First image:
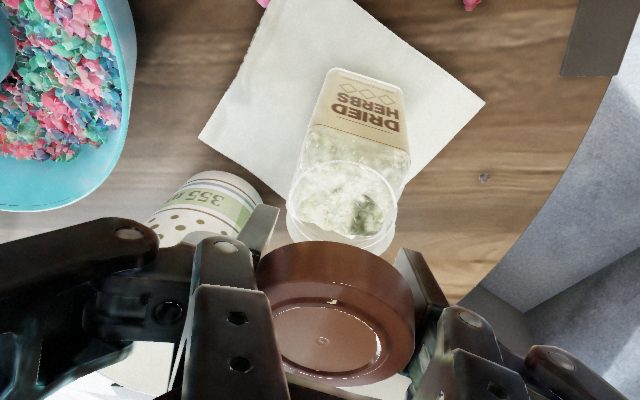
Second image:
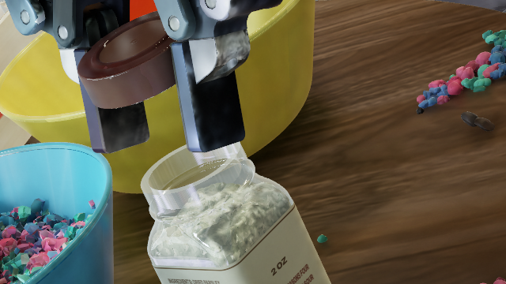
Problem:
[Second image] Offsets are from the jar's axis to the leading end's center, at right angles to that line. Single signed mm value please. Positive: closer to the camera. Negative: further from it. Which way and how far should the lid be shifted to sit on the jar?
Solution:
2.1

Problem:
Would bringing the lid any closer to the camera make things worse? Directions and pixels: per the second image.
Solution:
No

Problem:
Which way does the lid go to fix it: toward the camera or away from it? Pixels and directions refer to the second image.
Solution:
Toward the camera, 2.1 mm.

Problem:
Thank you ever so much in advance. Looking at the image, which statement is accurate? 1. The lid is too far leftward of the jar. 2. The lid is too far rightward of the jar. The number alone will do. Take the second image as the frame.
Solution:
2

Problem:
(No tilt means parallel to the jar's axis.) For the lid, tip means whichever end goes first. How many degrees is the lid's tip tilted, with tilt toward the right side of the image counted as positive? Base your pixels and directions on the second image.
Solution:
2°

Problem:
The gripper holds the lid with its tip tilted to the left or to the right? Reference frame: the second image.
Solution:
The tip is tilted to the right.

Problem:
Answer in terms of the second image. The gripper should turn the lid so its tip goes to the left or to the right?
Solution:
So the tip goes to the left.
